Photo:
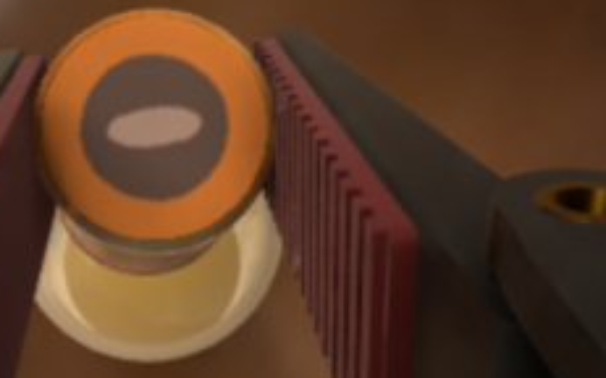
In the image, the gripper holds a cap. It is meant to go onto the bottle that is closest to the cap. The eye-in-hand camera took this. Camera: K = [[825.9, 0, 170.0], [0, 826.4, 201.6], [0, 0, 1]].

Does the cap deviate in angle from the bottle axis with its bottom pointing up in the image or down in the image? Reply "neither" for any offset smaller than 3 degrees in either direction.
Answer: up

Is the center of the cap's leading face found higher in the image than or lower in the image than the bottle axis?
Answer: lower
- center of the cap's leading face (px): (156, 143)
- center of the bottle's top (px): (144, 179)
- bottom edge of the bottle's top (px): (144, 268)
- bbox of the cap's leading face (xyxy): [45, 34, 268, 255]

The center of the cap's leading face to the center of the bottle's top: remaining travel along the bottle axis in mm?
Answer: Unclear from nearly end-on: roughly 25 to 41 mm. A look from the side would help.
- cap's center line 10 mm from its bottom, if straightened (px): (156, 125)
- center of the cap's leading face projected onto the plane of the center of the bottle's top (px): (157, 188)
